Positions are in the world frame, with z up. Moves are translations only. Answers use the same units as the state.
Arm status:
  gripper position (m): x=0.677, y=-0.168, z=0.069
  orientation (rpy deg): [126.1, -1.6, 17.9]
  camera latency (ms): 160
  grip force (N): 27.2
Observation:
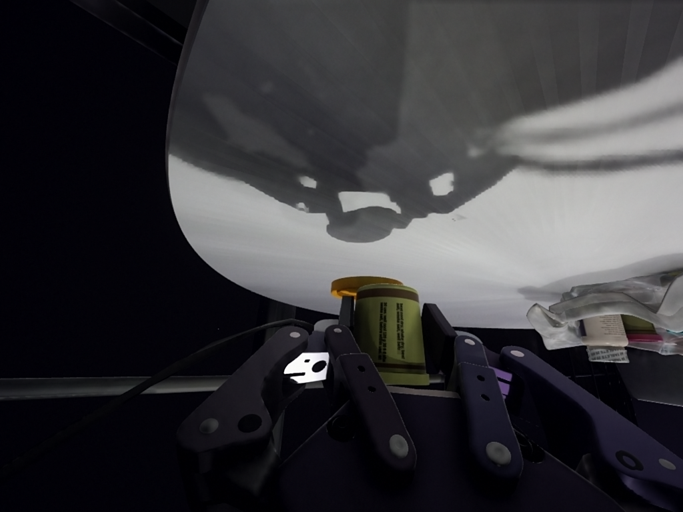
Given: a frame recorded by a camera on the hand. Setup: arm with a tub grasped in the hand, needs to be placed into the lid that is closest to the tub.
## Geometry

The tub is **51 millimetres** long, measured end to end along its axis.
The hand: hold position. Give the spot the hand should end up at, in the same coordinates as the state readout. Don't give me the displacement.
x=0.677, y=-0.168, z=0.069
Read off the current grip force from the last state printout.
27.2 N
